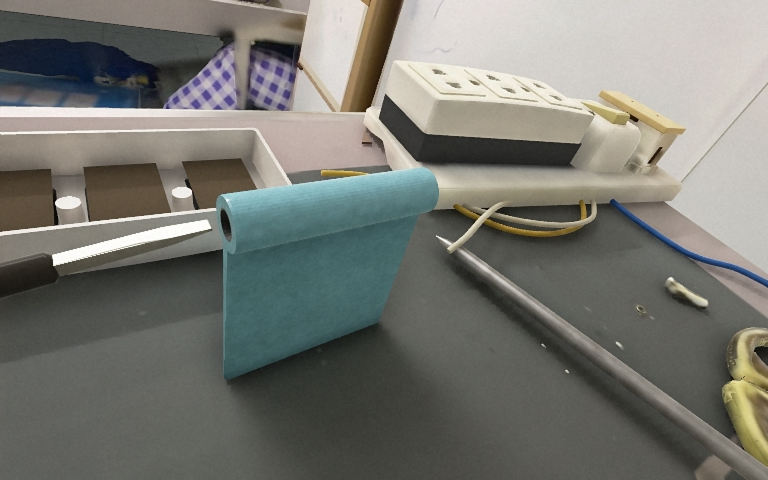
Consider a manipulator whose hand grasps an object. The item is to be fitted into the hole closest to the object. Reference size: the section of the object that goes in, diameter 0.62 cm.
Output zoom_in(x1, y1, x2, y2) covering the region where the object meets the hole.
zoom_in(20, 130, 270, 380)
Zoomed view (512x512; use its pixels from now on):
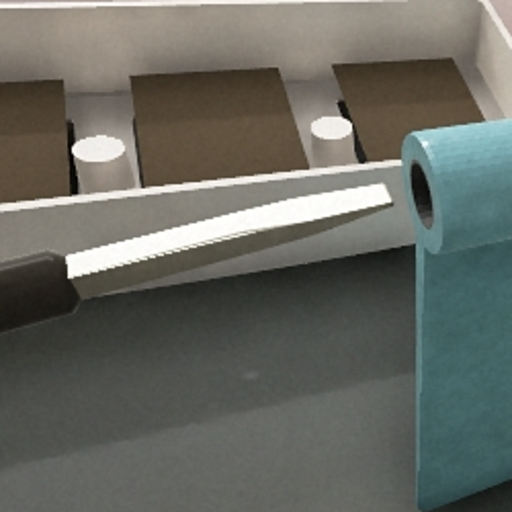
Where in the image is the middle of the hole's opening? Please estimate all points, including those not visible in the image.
[421, 194]
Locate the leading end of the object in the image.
[389, 194]
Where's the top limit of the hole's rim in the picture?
[414, 162]
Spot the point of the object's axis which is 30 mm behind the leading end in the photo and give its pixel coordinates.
[47, 284]
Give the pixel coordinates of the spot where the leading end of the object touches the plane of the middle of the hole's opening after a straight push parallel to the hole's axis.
[420, 188]
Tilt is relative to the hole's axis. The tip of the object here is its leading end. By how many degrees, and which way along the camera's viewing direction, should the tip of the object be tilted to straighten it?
6° away from the camera
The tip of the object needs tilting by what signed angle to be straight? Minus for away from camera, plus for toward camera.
-6°
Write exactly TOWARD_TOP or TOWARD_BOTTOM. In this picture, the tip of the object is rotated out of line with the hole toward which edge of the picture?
TOWARD_TOP
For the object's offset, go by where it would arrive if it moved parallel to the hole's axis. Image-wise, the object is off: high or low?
High
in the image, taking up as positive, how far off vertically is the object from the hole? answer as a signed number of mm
+0.6 mm
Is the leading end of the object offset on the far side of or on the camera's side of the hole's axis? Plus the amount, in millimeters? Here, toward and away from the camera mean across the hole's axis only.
Camera's side, 0.2 mm
